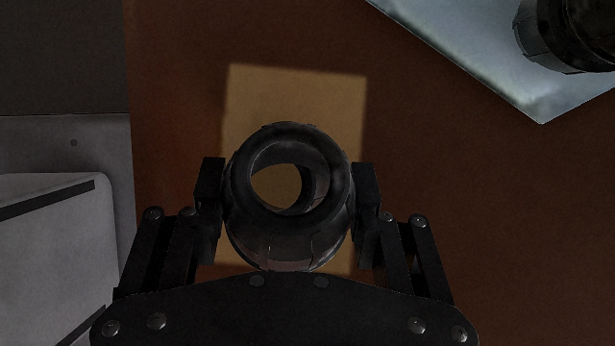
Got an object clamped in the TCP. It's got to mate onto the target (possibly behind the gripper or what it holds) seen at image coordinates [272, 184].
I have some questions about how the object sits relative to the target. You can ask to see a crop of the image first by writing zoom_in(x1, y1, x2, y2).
zoom_in(130, 46, 430, 346)
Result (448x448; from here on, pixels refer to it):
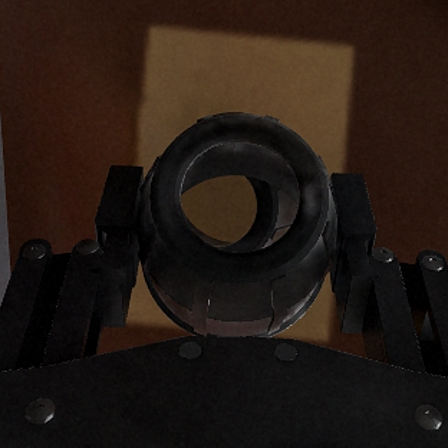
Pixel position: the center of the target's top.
x=213, y=206
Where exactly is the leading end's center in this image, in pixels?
x=235, y=250
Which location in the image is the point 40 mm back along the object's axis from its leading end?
x=239, y=201
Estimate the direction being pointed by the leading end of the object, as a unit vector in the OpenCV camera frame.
[-0.06, 0.32, 0.95]
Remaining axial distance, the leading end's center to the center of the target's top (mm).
Hard to tell when looking along the axis: about 1 to 21 mm. A look from the side would help.
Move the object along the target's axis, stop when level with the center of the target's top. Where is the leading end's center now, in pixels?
x=240, y=239
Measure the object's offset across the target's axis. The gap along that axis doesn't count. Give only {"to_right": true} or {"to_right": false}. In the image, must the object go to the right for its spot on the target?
{"to_right": false}
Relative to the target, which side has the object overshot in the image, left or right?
Right
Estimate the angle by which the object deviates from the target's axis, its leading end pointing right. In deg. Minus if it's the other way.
-8
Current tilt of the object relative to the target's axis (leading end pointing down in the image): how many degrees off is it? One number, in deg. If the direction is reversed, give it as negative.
+27
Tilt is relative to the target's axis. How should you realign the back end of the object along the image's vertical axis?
Tilt it down
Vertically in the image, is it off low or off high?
Low
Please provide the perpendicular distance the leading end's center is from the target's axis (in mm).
11.6 mm
